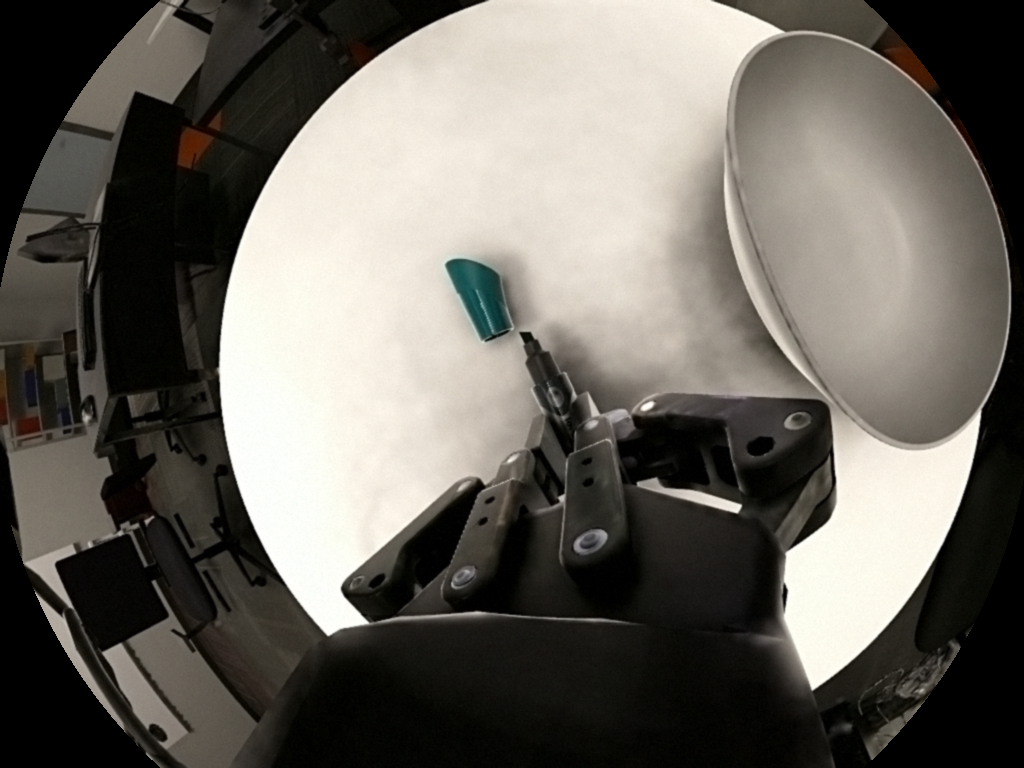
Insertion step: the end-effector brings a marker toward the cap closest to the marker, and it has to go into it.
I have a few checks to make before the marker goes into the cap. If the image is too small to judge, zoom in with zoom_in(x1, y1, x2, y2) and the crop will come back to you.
zoom_in(430, 290, 550, 410)
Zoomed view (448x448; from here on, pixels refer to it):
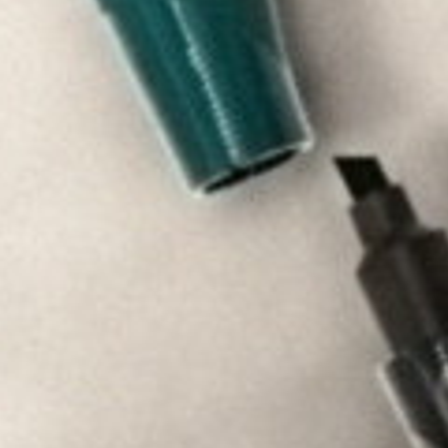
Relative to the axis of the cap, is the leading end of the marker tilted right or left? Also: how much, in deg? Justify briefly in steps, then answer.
Leading end at [345, 154]
20 mm back along its center line: [419, 307]
If it were straight, that would be at [413, 311]
The difference has a component of 6.0 px right
At about 8.63 px/mm, that's 6.0 / 8.63 = 0.7 mm
Its back end leans asin(0.7 / 20) = 2° that way, so its leading end points left
Answer: left, 2°
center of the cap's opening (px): [252, 169]
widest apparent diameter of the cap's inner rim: 113 px
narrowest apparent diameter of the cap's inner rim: 13 px
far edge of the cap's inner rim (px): [256, 174]
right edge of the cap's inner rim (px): [304, 146]
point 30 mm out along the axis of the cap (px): [351, 397]
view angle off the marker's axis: 78°
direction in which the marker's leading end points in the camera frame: [-0.42, -0.90, 0.08]
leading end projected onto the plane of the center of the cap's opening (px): [334, 128]
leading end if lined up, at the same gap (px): [263, 194]
